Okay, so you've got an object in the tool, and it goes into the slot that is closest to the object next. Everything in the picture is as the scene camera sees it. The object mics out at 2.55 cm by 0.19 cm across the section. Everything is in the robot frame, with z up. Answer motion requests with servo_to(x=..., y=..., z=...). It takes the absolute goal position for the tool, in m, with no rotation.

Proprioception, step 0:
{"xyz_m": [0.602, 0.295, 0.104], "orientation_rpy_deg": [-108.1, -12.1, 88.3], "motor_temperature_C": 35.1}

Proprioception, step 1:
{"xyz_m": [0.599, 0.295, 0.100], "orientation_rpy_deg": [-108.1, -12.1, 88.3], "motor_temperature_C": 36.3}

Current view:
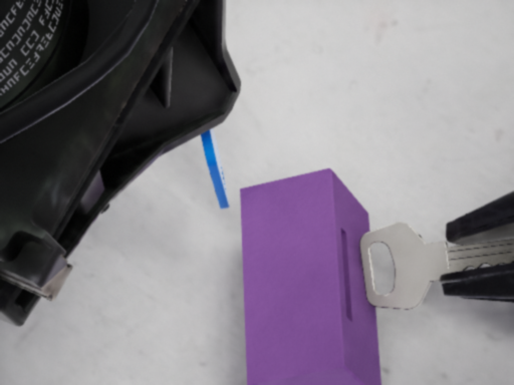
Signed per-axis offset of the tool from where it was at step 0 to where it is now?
[-0.003, 0.000, -0.004]
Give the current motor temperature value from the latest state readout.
36.3 C
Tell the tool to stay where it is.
servo_to(x=0.599, y=0.295, z=0.100)
